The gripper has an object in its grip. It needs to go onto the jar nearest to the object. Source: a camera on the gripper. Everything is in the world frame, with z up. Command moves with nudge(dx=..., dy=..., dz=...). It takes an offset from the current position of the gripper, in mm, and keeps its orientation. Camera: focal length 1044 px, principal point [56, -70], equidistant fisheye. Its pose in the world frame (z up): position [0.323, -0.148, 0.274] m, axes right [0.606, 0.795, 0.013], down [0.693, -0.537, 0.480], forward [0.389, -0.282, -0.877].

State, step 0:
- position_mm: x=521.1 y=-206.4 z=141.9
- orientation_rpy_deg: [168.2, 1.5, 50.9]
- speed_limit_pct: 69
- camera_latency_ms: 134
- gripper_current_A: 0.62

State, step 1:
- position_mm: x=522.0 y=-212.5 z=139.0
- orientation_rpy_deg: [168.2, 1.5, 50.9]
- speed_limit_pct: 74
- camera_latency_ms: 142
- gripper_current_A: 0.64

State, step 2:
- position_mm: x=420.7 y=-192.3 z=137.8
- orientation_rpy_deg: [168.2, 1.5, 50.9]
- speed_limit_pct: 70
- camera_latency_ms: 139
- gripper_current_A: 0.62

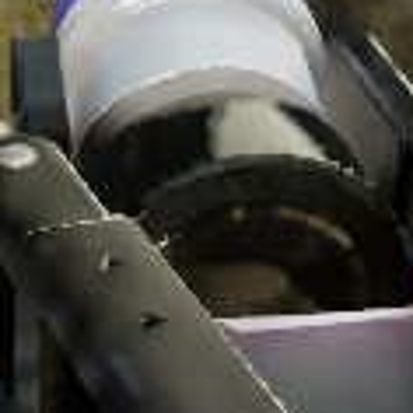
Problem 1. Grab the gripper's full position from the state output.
x=420.7 y=-192.3 z=137.8
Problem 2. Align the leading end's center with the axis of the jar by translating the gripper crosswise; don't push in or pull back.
nudge(dx=-4.4, dy=1.6, dz=0.0)
